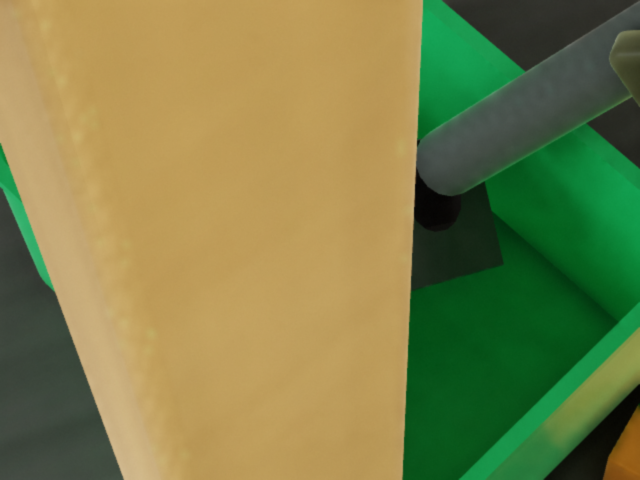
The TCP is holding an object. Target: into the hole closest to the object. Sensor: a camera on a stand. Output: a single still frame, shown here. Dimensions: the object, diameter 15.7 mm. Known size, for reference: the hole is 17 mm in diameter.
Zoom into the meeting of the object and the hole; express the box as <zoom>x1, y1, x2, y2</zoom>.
<zoom>330, 0, 640, 310</zoom>
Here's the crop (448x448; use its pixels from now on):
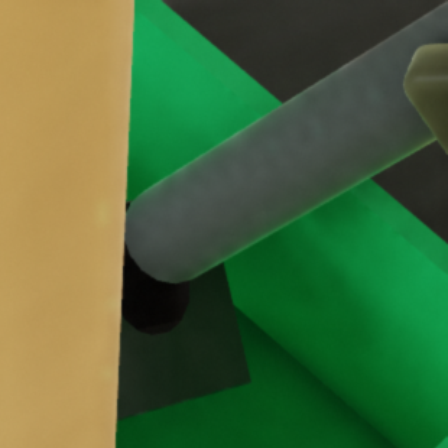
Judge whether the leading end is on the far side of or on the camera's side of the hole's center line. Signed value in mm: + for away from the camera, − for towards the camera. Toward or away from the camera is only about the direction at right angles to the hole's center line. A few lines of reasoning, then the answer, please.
Leading end at (162, 238), hole at (150, 282)
Gap along the axis ≈ 5.8 mm
Pushed straight in, it lands at (137, 244)
Its miss has a component of 3.8 px towards the camera
Scale that way ≈ 4.57 px/mm
Offset = 3.8 / 4.57 = 0.8 mm
=> -0.8
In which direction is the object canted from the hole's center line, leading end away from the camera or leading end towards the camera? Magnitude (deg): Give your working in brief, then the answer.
Leading end at (162, 238)
50 mm back along its center line: (331, 137)
If it were straight, that would be at (387, 187)
The difference has a component of 37.3 px towards the camera
At about 4.67 px/mm, that's 37.3 / 4.67 = 8.0 mm
Its rear end leans asin(8.0 / 50) = 9° that way, so its leading end points away from the camera
=> 9° away
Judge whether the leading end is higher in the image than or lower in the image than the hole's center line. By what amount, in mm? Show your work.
Leading end at (162, 238), hole at (150, 282)
Gap along the axis ≈ 5.8 mm
Pushed straight in, it lands at (137, 244)
Its miss has a component of 39.7 px up in the image
Scale that way ≈ 6.23 px/mm
Offset = 39.7 / 6.23 = 6.4 mm
=> 6.4 mm higher
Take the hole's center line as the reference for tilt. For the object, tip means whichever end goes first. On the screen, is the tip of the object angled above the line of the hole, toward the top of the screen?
No
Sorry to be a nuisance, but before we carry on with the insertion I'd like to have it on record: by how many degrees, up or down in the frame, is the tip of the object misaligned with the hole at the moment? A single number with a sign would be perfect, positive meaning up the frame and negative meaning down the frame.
-10°
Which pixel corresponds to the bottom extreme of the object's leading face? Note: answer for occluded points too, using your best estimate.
(177, 285)
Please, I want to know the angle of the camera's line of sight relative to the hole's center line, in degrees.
43
